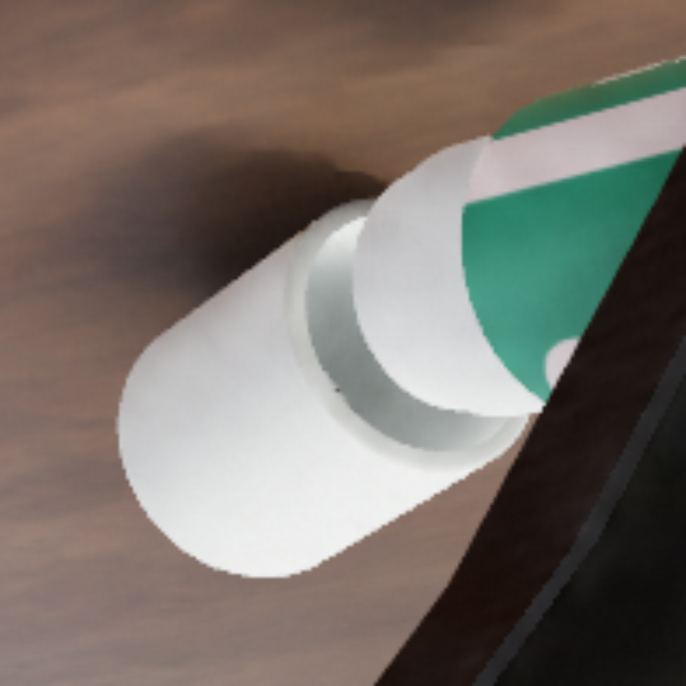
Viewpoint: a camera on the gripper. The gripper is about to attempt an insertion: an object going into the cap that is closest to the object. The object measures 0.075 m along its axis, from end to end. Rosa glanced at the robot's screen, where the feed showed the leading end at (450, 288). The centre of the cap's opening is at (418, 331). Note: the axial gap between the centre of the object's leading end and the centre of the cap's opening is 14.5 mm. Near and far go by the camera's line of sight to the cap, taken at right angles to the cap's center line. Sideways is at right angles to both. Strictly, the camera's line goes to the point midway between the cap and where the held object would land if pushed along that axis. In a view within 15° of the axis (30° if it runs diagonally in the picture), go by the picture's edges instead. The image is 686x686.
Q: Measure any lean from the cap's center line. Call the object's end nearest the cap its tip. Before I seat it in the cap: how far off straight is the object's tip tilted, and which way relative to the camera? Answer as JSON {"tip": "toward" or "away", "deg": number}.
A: {"tip": "away", "deg": 9}
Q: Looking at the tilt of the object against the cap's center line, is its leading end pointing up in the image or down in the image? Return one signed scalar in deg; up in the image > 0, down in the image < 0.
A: 13
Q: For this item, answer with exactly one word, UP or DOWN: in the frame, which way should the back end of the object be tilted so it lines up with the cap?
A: UP
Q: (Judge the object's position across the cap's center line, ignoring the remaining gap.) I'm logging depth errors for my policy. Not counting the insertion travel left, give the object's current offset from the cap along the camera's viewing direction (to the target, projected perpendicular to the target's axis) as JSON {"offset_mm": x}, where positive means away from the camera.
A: {"offset_mm": -9}
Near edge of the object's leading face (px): (357, 344)
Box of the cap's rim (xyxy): [305, 214, 523, 452]
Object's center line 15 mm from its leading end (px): (606, 252)
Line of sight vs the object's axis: 36°
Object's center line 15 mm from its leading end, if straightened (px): (603, 185)
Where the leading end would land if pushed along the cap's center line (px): (315, 378)
